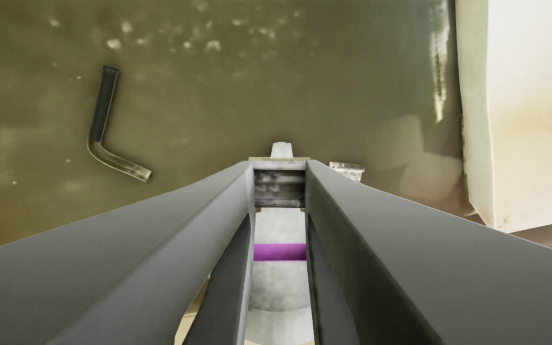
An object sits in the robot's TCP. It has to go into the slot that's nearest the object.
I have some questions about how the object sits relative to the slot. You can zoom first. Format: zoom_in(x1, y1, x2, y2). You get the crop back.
zoom_in(230, 140, 370, 280)
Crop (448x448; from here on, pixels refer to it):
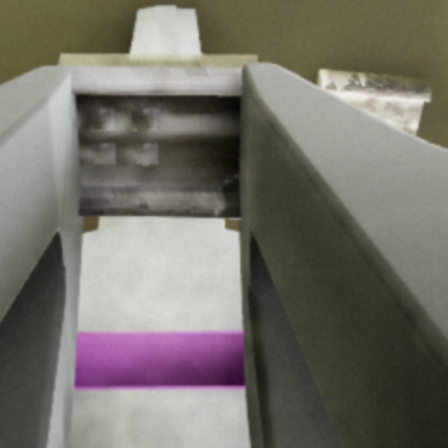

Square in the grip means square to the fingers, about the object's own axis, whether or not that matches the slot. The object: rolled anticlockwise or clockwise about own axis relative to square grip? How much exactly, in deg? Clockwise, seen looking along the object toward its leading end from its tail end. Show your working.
Across its leading end, its midline runs from [68, 207] to [254, 210]
Square in the fingers, that would run from [68, 209] to [254, 208]
So it's rolled about 3° clockwise
Answer: 3° clockwise

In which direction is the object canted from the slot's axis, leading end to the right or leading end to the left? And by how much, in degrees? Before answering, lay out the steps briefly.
Leading end at [161, 208]
10 mm back along its center line: [158, 102]
If it were straight, that would be at [157, 103]
The difference has a component of 0.2 px to the right
At about 12.97 px/mm, that's 0.2 / 12.97 = 0.0 mm
Its tail end leans asin(0.0 / 10) = 0° that way
Answer: 0°

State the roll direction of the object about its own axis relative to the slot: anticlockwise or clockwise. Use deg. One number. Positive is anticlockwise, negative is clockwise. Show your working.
Across its leading end, its midline runs from [68, 207] to [254, 210]
Matched to the slot, that would run from [68, 209] to [254, 208]
So it's rolled about 3° clockwise
Answer: -3

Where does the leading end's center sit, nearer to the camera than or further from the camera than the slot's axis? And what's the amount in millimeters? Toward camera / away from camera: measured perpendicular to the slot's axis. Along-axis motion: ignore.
2.3 mm further

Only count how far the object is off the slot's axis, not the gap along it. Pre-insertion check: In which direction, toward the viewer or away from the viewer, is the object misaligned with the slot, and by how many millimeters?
Away from the viewer, 2.3 mm

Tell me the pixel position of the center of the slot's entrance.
[157, 359]

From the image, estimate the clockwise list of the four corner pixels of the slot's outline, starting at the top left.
[58, 334], [258, 333], [262, 386], [52, 387]

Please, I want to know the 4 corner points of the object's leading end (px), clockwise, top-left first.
[71, 193], [254, 196], [255, 225], [65, 221]

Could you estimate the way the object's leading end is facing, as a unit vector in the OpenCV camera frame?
[0.03, 0.86, 0.51]

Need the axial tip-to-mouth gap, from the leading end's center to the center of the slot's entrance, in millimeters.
14.3

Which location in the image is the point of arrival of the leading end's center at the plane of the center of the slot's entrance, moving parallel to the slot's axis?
[165, 341]

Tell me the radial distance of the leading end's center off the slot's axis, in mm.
2.4
